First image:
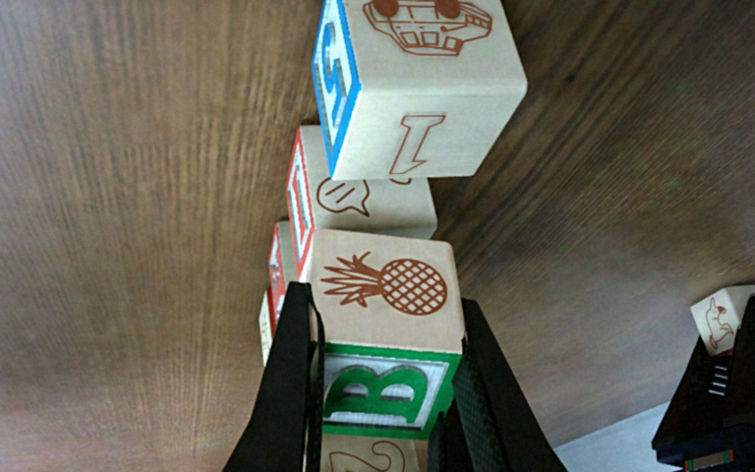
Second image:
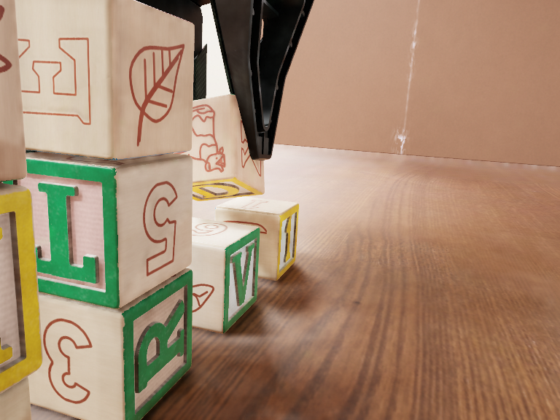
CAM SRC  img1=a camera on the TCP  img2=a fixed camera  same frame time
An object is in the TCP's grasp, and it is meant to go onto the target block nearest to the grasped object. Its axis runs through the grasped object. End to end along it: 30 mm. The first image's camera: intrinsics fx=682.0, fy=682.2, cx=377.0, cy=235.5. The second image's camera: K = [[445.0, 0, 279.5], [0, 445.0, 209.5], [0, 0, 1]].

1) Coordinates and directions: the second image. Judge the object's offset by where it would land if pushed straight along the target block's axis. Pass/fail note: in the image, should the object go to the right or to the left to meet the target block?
To the left
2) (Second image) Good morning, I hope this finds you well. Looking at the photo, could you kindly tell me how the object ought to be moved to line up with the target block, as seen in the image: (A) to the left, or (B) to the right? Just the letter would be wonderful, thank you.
A
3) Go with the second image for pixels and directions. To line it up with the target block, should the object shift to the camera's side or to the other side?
the camera's side
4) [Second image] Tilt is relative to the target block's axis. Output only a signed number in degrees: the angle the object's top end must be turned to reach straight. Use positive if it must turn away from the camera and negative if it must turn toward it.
-23
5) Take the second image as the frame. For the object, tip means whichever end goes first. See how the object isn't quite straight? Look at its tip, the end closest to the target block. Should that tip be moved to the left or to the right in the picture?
Left
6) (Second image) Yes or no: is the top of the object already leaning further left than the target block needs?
yes
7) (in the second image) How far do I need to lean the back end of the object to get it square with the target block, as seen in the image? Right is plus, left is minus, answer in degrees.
2°
